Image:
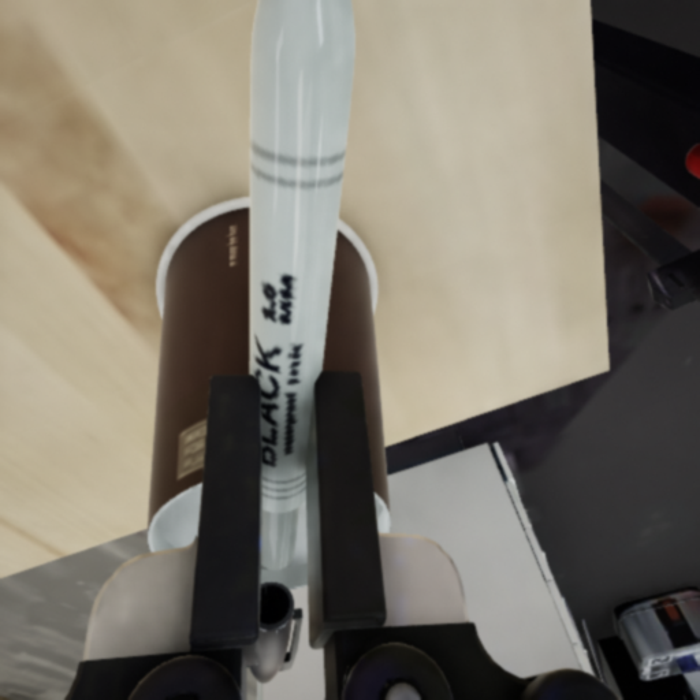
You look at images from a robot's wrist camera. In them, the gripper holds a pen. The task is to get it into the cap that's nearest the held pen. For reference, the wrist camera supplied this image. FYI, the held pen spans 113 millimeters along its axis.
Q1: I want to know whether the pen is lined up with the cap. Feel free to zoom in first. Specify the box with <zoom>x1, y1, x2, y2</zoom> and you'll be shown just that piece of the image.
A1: <zoom>160, 440, 400, 680</zoom>
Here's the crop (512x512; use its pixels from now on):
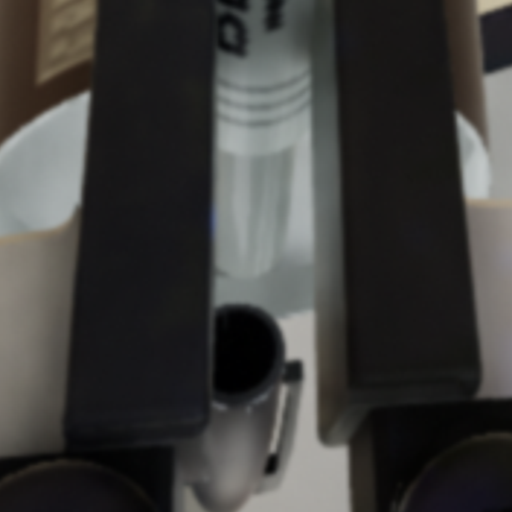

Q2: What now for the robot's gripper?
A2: It's lined up and straight, so slide it straight in.

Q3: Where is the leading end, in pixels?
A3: (246, 238)

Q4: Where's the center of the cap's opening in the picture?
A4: (235, 351)

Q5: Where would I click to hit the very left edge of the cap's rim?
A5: (194, 349)

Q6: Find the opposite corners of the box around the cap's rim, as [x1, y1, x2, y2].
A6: [194, 310, 275, 394]

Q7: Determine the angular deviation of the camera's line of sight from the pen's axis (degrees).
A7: 27.4

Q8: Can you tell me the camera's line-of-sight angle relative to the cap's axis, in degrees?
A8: 23.8

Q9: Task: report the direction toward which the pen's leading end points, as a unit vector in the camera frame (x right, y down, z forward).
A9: [-0.12, 0.75, 0.65]

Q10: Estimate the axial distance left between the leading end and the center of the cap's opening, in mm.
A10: 27

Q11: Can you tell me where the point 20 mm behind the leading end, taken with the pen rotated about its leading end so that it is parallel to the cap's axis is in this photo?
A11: (255, 134)

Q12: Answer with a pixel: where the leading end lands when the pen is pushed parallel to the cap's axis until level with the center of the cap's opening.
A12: (236, 350)
